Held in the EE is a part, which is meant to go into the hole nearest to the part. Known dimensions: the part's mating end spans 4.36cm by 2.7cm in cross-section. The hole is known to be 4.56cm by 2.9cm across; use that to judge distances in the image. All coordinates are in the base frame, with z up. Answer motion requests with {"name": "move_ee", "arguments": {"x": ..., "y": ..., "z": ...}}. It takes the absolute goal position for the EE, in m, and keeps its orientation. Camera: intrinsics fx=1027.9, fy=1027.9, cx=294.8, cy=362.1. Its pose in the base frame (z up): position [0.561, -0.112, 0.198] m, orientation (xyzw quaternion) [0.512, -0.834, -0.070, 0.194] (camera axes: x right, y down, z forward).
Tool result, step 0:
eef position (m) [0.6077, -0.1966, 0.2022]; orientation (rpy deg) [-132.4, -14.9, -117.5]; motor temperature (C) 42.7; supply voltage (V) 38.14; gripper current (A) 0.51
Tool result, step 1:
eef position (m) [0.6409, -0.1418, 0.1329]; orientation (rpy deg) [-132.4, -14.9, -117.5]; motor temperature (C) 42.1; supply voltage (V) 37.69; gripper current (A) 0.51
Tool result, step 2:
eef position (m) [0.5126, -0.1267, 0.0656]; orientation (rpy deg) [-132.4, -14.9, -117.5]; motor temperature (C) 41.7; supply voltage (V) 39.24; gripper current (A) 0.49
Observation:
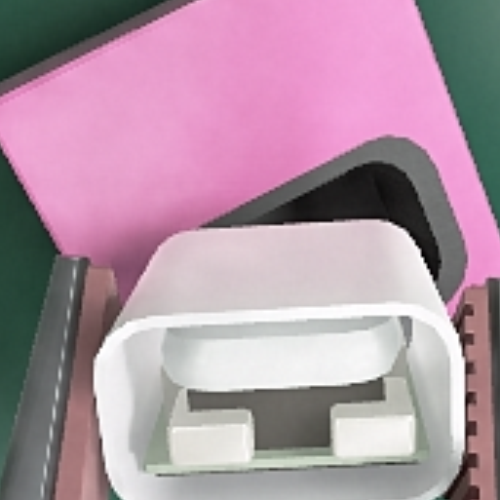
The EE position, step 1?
[0.6409, -0.1418, 0.1329]
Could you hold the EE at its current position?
{"name": "move_ee", "arguments": {"x": 0.5126, "y": -0.1267, "z": 0.0656}}
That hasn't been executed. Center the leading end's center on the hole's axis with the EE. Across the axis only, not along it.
{"name": "move_ee", "arguments": {"x": 0.5076, "y": -0.1360, "z": 0.0656}}
